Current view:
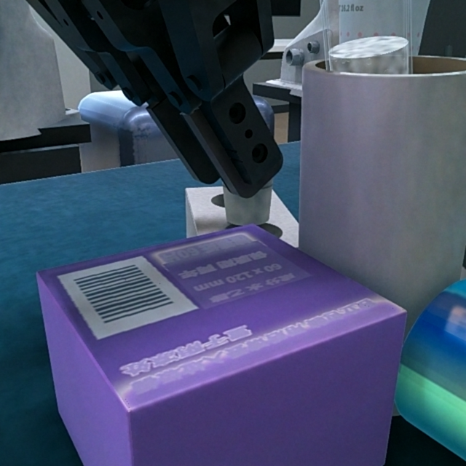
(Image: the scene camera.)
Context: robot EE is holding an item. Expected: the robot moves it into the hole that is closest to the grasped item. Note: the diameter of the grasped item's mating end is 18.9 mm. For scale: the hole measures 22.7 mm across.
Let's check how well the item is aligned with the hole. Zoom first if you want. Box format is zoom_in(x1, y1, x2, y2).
zoom_in(180, 160, 320, 300)
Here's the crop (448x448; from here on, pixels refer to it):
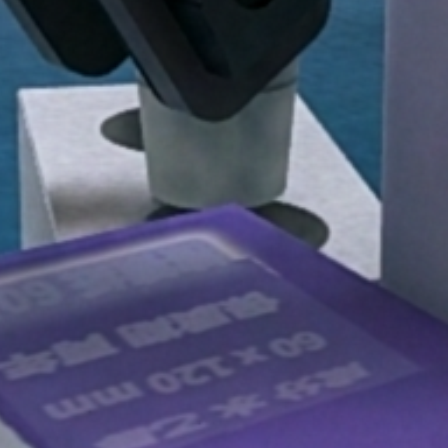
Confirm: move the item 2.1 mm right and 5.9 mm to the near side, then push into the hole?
No. Swing the item's tail end 3 degrees to the near side, pivoting on its leading end. Then make that move, and slide it straight in.
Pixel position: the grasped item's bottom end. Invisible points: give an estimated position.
(217, 190)
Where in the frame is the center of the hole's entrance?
(234, 229)
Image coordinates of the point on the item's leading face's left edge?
(148, 190)
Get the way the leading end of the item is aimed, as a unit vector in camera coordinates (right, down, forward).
[0.02, 0.95, 0.32]
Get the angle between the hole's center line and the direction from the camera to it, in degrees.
68 degrees
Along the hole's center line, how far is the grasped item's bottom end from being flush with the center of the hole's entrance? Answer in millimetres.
2.8 mm
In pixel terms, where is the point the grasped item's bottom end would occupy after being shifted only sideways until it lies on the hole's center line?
(234, 207)
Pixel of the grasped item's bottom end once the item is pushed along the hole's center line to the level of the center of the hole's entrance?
(217, 211)
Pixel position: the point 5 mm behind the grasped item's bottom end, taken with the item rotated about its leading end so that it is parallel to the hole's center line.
(218, 151)
